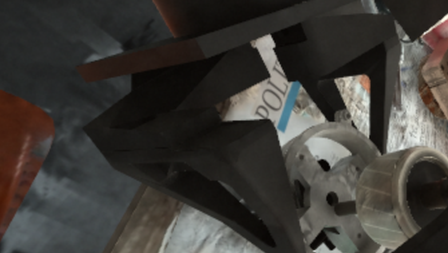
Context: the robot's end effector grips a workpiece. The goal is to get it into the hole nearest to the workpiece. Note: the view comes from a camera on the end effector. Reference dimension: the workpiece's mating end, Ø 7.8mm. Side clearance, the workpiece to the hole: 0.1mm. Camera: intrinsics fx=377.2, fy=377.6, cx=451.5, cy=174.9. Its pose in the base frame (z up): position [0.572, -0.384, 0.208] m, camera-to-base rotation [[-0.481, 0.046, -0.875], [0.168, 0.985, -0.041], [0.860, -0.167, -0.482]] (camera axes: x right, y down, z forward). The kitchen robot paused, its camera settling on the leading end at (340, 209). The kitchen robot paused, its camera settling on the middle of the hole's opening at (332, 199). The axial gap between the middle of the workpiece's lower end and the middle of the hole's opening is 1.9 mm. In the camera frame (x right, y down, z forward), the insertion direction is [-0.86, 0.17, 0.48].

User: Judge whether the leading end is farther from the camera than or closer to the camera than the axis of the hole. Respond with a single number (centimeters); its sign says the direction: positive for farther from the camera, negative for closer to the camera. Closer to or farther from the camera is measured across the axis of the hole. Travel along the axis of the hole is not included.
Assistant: 0.24

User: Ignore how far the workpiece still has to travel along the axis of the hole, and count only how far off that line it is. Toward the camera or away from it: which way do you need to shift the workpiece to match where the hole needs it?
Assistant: Toward

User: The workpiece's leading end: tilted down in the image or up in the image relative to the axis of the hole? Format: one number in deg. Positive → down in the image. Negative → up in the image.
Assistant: -1

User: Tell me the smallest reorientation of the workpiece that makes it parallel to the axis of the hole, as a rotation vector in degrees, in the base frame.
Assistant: [1, -8, 0]

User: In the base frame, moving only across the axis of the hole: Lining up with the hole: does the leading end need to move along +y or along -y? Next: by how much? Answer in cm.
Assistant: -y, 0.63 cm

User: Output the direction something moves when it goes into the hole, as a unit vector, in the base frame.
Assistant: [0.00, 0.00, -1.00]

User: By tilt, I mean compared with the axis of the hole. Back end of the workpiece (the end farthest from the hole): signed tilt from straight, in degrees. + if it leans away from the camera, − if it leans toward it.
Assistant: -8°

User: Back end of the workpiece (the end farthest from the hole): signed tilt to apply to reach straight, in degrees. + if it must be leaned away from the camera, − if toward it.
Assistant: 8°

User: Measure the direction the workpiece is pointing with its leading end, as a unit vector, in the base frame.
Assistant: [-0.14, -0.01, -0.99]

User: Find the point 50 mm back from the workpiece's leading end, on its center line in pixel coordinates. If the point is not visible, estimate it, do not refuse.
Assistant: (405, 199)

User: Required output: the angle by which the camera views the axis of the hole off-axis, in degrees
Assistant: 43 degrees

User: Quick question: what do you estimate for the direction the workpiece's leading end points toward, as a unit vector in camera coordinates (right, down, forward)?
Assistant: [-0.78, 0.15, 0.60]

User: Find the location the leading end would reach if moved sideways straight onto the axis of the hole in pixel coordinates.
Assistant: (334, 198)

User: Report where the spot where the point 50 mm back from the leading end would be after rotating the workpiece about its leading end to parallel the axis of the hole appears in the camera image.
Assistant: (414, 196)

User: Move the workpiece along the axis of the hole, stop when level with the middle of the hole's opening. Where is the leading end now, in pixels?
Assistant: (337, 209)
